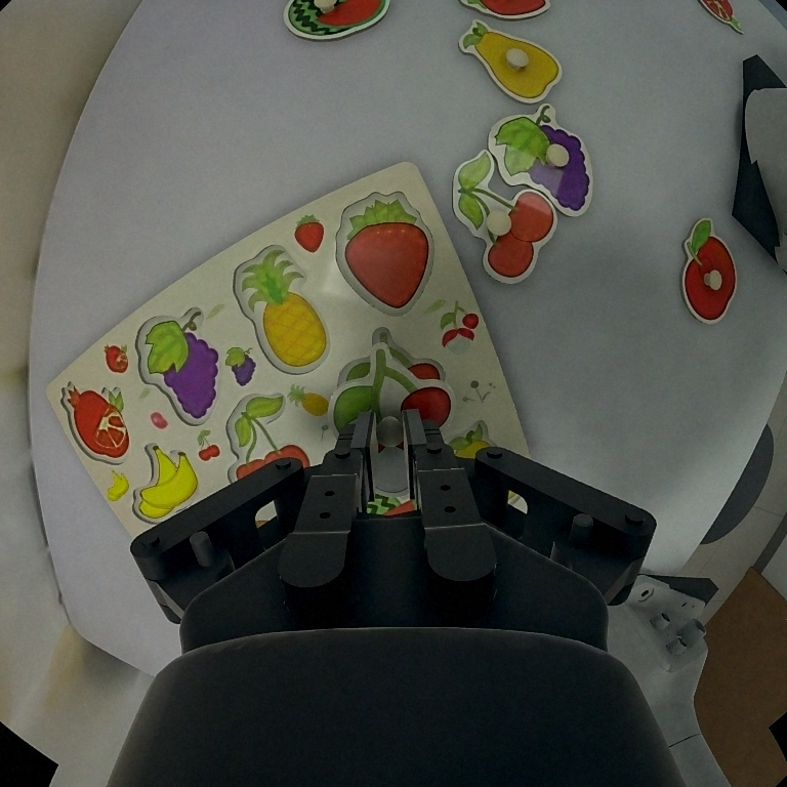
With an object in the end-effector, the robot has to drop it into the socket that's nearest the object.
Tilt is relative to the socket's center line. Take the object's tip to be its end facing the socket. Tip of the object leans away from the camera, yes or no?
No
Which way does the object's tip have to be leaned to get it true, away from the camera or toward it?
Away
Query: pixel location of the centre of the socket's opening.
[387, 402]
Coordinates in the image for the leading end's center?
[386, 426]
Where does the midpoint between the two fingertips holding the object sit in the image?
[390, 438]
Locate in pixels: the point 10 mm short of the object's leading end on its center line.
[386, 437]
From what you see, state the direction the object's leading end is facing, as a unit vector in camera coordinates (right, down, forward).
[-0.02, -0.40, 0.92]
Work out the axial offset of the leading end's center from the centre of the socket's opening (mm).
33.3 mm
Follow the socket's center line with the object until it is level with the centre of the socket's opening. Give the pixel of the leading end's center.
[387, 403]
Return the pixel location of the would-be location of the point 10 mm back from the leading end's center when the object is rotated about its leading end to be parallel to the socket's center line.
[386, 435]
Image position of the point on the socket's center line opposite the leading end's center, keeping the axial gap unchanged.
[387, 425]
